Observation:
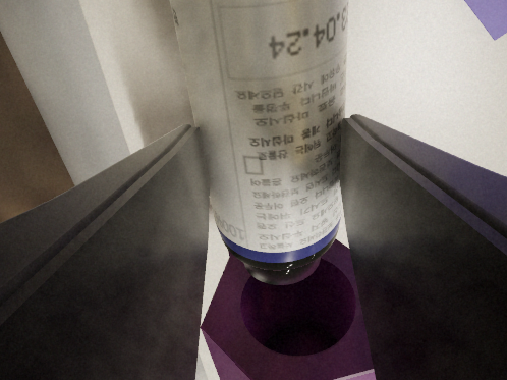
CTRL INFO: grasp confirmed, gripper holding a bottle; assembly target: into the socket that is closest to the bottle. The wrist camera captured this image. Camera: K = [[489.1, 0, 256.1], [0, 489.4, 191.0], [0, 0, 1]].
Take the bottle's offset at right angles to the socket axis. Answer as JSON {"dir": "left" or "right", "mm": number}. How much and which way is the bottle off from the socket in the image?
{"dir": "left", "mm": 2.5}
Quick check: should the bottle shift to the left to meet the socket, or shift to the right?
It should shift to the right.
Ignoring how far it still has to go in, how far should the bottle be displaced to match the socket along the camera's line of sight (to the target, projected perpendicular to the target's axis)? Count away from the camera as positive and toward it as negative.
-1.6 mm
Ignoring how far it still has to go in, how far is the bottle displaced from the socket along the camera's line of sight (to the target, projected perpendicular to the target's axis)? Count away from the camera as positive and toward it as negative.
+1.6 mm
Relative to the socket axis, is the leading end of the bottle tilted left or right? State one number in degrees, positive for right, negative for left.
-1
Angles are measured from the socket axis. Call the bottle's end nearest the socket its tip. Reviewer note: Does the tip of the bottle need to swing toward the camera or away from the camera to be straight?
The tip needs to swing 6° away from the camera.
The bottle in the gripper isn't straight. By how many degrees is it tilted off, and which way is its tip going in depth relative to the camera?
6°, tip toward the camera
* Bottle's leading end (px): (281, 254)
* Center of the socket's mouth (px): (297, 300)
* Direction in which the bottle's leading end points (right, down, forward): [0.09, 0.76, 0.65]
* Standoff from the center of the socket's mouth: 15.9 mm
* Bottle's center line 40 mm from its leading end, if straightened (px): (264, 91)
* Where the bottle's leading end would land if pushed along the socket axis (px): (286, 295)
